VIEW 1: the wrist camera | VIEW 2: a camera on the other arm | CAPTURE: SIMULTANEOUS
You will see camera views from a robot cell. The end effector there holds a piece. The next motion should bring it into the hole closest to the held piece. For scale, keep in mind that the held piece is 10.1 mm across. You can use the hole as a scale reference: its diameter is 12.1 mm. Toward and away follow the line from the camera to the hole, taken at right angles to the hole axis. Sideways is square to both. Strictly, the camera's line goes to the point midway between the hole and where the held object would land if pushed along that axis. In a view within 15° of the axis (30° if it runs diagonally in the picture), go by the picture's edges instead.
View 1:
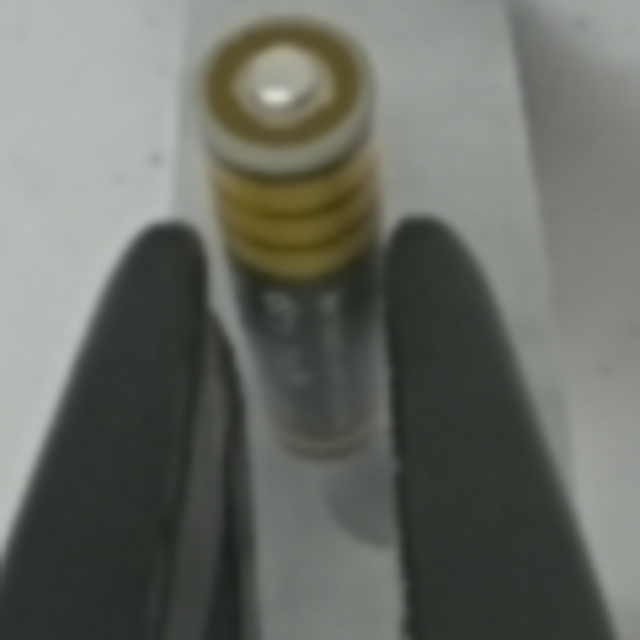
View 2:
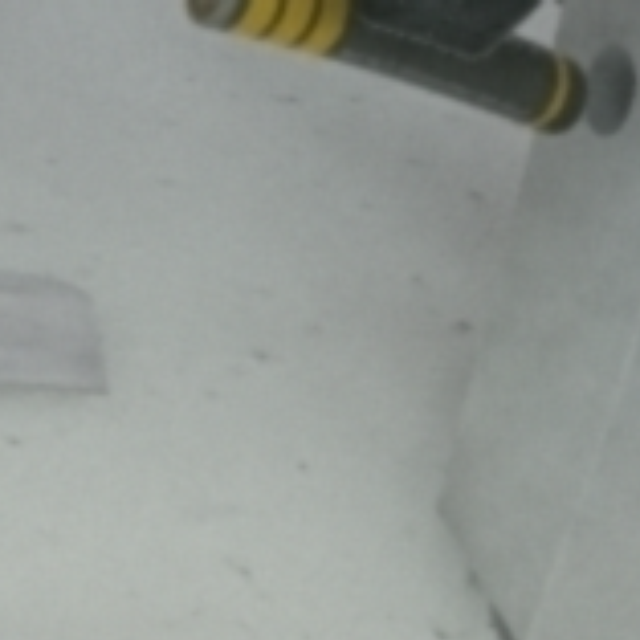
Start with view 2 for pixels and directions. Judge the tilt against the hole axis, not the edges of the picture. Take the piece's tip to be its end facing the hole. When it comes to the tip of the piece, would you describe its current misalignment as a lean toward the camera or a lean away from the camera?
Away
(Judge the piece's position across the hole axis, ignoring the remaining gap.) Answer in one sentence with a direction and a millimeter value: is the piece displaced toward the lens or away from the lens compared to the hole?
It is displaced 6.9 mm toward the lens.
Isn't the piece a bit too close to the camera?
Yes
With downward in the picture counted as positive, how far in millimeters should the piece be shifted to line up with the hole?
-2.6 mm
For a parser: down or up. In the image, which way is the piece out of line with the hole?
down
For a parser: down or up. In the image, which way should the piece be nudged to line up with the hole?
up
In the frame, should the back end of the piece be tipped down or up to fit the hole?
down
